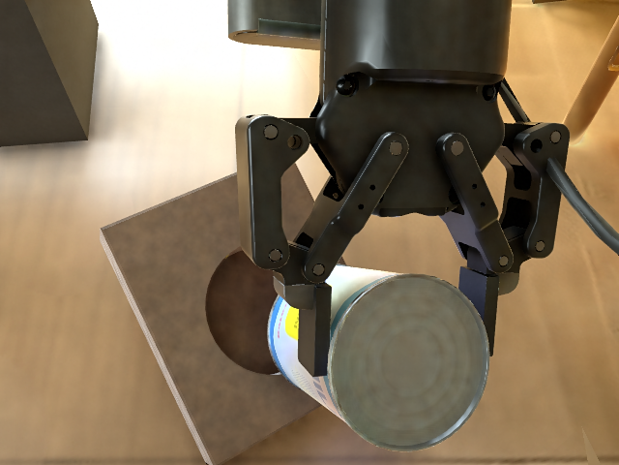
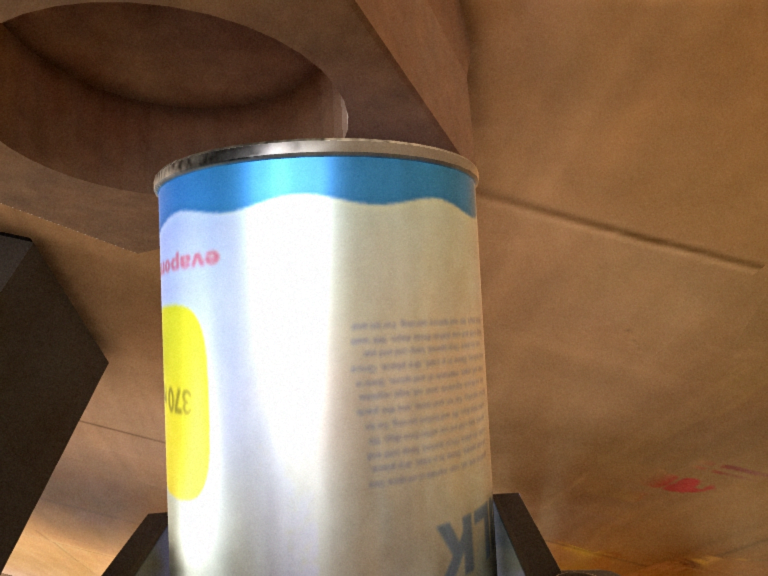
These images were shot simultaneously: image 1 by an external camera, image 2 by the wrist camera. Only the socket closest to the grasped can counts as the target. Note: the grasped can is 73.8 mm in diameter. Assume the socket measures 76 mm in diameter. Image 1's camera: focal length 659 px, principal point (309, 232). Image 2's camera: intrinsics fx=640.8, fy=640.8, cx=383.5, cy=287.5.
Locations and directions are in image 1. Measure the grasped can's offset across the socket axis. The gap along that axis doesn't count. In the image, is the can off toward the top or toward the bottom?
Bottom

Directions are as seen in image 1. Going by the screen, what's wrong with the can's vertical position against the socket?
It's low

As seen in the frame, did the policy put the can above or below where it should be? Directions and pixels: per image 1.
Below

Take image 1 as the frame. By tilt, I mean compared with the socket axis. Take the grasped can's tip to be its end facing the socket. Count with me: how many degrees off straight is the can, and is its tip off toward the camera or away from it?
3 degrees, away from the camera.

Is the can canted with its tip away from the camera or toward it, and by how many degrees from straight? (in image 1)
Tip away from the camera, 3°

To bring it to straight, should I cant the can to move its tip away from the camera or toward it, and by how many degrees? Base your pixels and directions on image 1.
Tip toward the camera, 3°

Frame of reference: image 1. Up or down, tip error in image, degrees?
Up 12°

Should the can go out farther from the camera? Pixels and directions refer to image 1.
No

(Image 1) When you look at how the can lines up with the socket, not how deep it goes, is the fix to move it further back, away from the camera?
No
